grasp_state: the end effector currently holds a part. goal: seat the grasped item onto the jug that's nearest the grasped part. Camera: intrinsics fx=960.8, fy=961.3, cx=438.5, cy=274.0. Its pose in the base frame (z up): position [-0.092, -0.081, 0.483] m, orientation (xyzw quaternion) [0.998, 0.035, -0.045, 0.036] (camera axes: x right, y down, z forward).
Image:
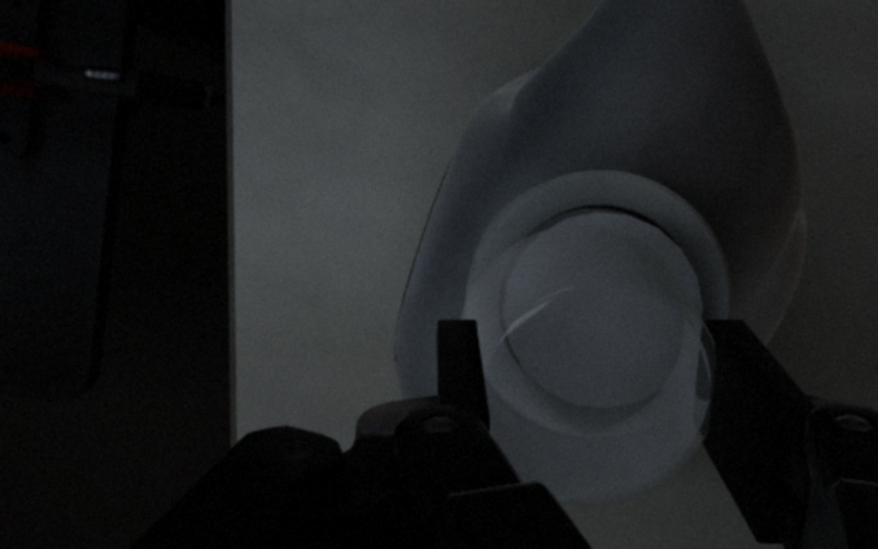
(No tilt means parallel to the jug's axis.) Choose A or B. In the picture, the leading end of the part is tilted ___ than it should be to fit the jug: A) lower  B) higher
B
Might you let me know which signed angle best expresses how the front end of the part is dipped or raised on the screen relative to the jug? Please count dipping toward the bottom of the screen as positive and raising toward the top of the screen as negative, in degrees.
-16°
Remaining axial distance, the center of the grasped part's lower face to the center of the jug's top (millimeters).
Can't tell exactly when looking along the axis: probably 0 to 14 mm. A look from the side would settle it.
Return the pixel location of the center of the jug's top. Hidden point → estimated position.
x=602, y=310
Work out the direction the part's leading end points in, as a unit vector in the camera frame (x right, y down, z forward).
[-0.02, -0.34, 0.94]
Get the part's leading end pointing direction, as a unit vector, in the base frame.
[-0.12, 0.27, -0.95]
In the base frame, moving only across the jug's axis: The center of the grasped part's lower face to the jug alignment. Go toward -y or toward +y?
+y
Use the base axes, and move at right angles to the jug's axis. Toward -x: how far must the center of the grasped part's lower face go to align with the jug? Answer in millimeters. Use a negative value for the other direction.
-6
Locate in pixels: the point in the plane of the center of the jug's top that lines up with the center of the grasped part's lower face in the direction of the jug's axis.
x=571, y=331
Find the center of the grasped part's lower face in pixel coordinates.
x=573, y=336
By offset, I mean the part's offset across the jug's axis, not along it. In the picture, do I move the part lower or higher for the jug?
Move it higher in the picture.
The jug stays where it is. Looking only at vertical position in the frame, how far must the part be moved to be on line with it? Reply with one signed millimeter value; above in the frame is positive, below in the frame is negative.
+4 mm
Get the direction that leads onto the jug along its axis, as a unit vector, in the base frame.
[0.00, 0.00, -1.00]
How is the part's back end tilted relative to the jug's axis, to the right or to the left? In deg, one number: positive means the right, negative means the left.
6
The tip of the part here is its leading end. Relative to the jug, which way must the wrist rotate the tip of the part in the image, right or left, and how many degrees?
Right, 6 degrees
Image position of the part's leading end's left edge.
x=456, y=340
